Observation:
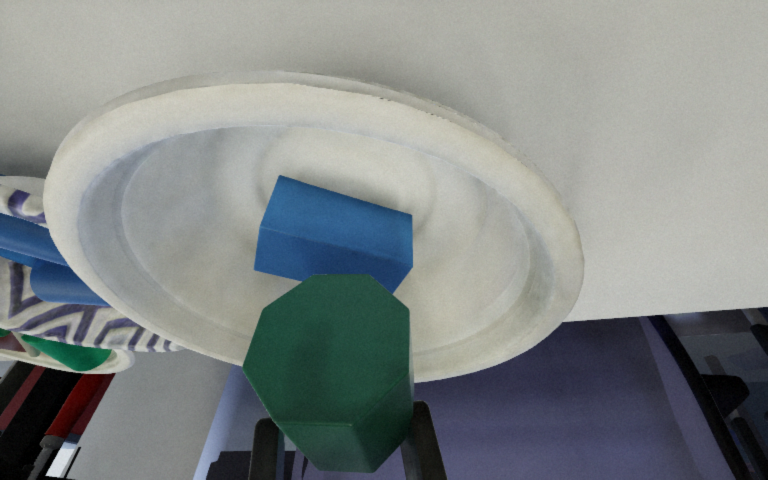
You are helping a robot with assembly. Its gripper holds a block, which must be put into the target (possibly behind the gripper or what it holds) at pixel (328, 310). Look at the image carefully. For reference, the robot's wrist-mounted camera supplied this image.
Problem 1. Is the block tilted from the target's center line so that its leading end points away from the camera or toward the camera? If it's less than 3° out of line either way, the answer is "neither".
away
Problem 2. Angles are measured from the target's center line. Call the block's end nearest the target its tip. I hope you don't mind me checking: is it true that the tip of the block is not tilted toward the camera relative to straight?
Yes
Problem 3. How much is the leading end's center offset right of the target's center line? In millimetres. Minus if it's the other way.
7.6
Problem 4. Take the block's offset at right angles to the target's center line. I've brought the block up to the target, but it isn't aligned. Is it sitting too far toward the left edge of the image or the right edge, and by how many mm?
The right edge, 7.6 mm
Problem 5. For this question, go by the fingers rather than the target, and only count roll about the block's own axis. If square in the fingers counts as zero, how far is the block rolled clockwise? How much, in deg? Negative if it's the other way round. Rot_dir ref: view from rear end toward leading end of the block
-12
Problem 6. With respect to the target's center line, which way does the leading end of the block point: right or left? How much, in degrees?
right, 1°
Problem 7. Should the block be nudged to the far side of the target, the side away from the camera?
Yes
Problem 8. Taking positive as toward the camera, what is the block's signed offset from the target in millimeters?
+6.8 mm
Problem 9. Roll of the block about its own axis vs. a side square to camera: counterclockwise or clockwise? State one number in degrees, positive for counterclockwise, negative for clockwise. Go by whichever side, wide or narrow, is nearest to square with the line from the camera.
13
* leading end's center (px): (351, 313)
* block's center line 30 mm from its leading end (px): (337, 413)
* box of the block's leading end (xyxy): [307, 272, 386, 344]
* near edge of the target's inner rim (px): (346, 128)
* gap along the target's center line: 3.2 mm
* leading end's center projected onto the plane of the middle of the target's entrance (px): (352, 304)
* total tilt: 5°
